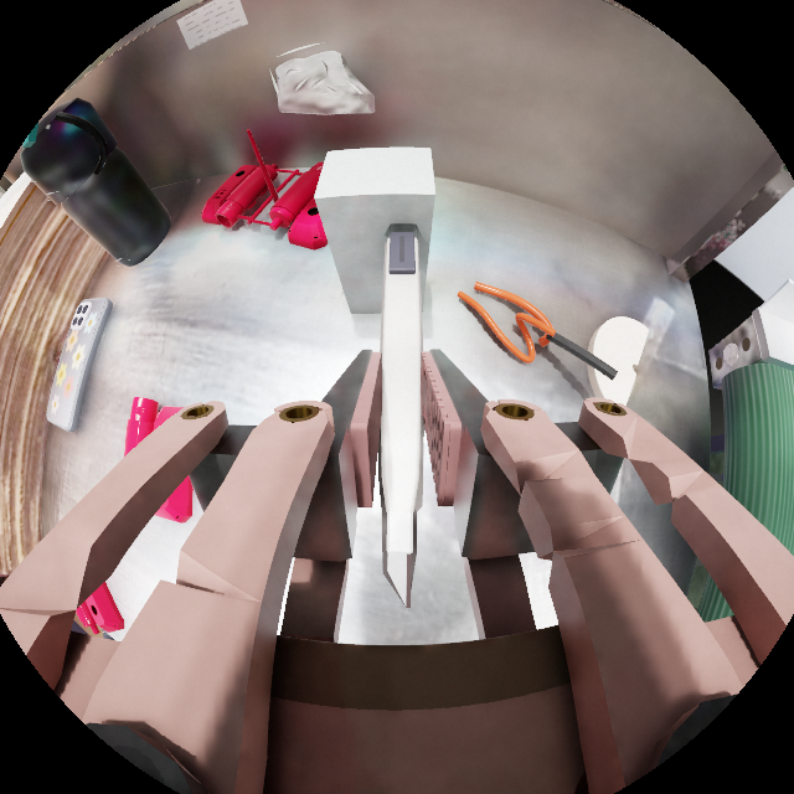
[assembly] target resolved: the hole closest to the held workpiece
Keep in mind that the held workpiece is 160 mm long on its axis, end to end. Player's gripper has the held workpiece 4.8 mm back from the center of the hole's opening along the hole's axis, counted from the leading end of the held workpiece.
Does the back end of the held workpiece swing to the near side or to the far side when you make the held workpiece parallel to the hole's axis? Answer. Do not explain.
Far side
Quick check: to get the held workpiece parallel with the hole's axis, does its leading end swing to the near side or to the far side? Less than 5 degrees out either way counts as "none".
Near side
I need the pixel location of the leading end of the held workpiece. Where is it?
[401, 238]
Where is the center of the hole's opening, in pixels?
[402, 231]
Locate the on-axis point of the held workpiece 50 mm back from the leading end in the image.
[401, 315]
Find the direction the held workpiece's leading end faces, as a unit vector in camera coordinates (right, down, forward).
[0.01, -0.93, 0.37]
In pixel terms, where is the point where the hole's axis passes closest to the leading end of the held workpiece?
[402, 237]
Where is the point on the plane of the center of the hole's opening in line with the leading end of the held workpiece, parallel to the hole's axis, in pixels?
[401, 231]
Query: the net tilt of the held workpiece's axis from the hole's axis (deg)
8 degrees
